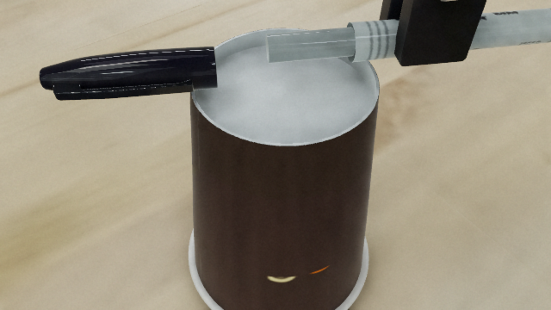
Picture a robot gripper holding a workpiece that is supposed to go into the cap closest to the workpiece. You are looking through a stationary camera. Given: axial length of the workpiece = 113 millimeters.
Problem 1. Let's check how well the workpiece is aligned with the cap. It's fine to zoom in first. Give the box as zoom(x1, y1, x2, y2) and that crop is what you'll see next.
zoom(170, 0, 350, 180)
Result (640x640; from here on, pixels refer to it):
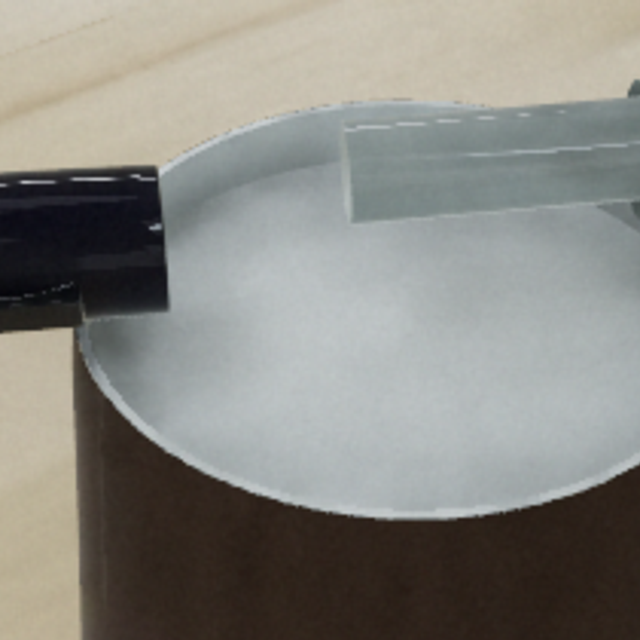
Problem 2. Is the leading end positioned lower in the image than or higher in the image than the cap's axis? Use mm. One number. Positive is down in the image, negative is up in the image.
-4.6
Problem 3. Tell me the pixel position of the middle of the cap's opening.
[164, 239]
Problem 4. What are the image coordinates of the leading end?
[345, 173]
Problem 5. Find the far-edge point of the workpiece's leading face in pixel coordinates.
[341, 174]
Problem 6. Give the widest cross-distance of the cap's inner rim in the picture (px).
121 px
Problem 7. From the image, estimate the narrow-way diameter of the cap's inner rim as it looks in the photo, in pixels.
2 px
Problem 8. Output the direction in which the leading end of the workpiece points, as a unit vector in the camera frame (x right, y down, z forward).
[-0.99, 0.10, -0.08]
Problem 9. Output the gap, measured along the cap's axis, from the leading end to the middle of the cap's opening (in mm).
16.3 mm
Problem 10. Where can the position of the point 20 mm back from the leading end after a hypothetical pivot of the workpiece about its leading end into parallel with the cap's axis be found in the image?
[567, 159]
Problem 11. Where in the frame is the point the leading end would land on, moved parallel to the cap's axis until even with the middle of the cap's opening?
[160, 185]
